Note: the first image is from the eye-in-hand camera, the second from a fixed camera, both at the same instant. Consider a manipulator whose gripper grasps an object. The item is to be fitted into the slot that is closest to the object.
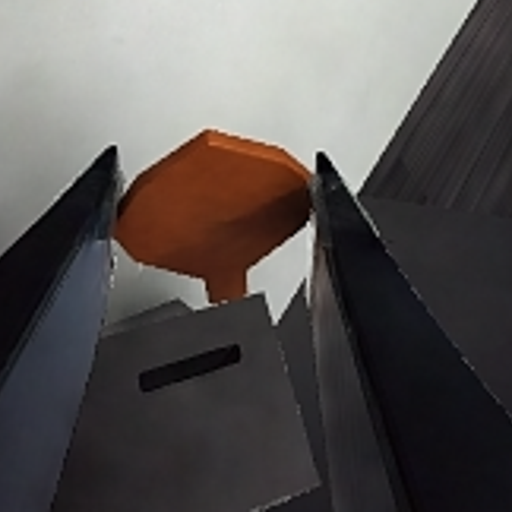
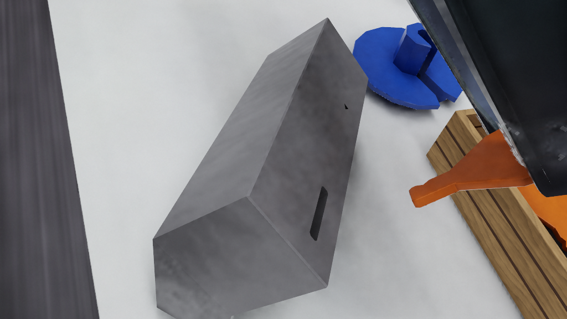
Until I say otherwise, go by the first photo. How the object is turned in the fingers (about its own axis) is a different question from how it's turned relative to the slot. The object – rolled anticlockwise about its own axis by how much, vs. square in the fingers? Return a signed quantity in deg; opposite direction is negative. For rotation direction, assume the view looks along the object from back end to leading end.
12
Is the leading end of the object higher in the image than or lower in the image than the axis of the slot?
Higher
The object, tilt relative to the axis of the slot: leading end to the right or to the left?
Right
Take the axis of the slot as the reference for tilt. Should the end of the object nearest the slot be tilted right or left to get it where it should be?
left
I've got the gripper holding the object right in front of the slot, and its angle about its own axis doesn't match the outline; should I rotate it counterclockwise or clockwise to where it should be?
Rotate it 7° counterclockwise.
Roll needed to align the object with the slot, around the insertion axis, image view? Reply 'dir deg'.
ccw 7
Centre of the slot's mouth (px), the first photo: (191, 367)
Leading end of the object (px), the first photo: (227, 293)
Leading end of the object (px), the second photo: (411, 199)
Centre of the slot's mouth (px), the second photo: (319, 212)
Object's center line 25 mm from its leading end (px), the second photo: (498, 161)
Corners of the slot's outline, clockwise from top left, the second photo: (322, 184), (328, 192), (316, 242), (309, 233)
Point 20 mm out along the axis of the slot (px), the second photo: (375, 190)
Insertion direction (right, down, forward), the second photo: [-0.78, 0.38, 0.50]
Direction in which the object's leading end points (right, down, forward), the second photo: [-0.87, 0.43, 0.25]
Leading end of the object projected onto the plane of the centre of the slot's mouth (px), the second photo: (326, 230)
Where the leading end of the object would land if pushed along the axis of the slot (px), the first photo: (200, 336)
